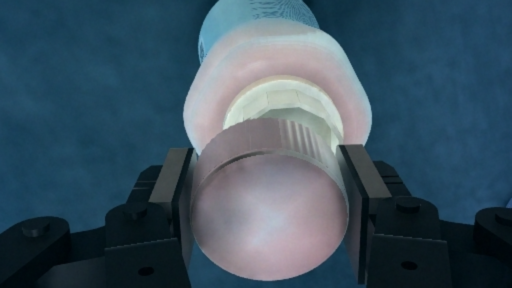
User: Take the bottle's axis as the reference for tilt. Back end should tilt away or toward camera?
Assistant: toward

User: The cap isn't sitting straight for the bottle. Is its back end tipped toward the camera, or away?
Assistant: Away

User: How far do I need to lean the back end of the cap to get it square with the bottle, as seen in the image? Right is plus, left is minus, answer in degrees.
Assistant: 2.1°

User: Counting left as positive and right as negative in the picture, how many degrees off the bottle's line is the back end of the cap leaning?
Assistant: 2.1°

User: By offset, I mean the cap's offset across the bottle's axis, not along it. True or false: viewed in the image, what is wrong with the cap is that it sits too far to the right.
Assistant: False

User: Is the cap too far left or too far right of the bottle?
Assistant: left
